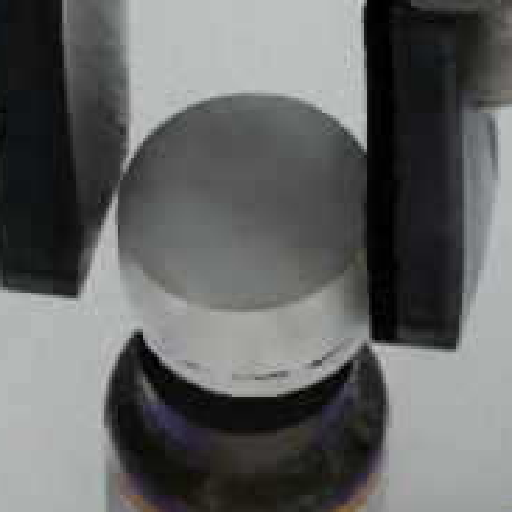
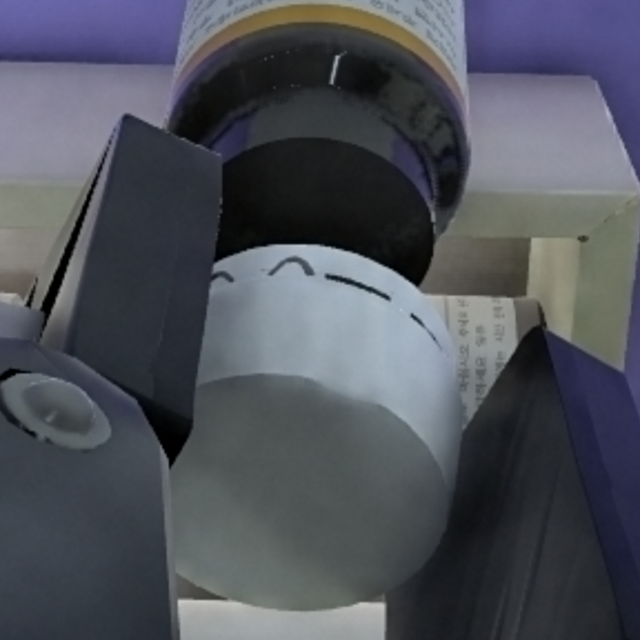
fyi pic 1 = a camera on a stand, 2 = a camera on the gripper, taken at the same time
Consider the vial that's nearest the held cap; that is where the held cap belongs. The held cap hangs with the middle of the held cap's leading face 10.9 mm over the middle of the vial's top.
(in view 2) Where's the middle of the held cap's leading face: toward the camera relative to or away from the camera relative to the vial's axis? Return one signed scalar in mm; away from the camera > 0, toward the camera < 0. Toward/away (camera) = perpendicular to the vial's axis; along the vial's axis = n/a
+2.3

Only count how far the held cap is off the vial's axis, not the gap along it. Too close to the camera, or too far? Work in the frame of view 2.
Too far.

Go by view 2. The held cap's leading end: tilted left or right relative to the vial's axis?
right

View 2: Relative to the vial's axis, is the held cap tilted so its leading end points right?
yes
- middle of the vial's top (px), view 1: (247, 341)
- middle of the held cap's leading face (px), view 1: (258, 289)
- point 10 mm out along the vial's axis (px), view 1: (247, 274)
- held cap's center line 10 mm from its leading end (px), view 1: (250, 223)
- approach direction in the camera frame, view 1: [-0.02, 0.56, 0.83]
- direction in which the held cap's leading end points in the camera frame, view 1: [0.05, 0.54, 0.84]
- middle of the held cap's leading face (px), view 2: (308, 361)
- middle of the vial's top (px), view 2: (310, 240)
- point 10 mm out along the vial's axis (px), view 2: (305, 326)
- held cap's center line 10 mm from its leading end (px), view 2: (290, 462)
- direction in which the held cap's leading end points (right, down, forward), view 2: [0.06, -0.57, 0.82]
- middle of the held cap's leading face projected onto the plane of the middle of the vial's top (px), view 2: (314, 265)
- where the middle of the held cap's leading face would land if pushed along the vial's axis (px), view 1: (258, 363)

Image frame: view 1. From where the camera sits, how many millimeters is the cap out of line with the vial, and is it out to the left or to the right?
0.9 mm, to the right

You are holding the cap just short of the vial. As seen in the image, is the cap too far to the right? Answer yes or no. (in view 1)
Yes

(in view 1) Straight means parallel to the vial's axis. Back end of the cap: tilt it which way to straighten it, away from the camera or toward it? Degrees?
Away from the camera, 2°

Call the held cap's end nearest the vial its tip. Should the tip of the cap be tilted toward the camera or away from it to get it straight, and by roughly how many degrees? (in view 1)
Toward the camera, 2°
